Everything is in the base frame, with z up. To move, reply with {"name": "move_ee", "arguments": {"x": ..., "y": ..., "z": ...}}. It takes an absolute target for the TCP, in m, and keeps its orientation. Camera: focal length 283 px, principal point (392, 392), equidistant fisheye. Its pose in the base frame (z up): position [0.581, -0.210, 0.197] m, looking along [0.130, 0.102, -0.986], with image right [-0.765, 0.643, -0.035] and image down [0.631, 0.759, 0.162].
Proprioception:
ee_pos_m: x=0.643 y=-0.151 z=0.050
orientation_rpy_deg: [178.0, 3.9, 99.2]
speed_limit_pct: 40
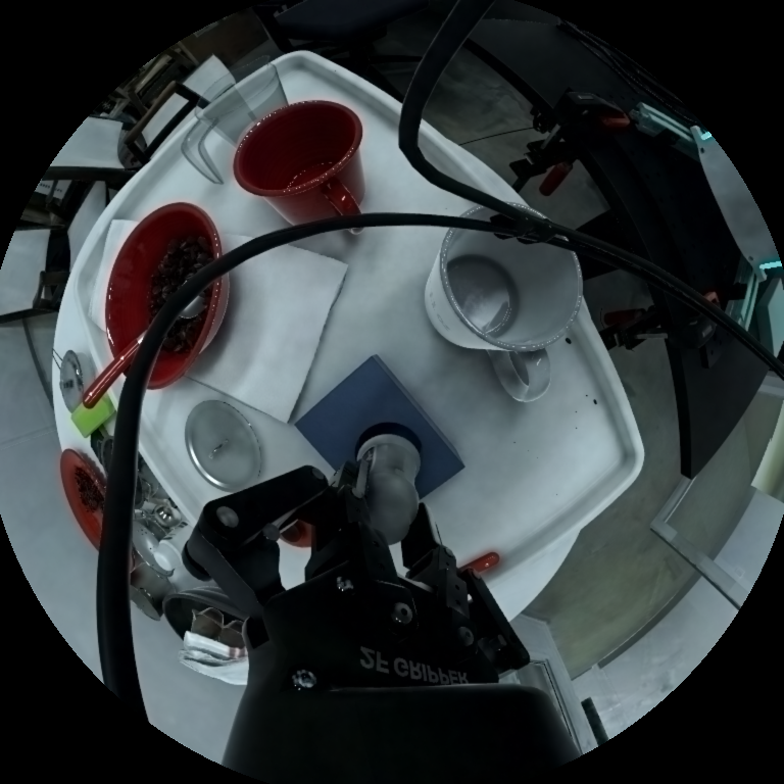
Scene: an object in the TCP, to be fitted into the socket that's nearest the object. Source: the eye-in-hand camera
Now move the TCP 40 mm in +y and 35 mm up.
{"name": "move_ee", "arguments": {"x": 0.643, "y": -0.111, "z": 0.085}}
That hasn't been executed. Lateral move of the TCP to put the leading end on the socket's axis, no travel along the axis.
{"name": "move_ee", "arguments": {"x": 0.641, "y": -0.154, "z": 0.050}}
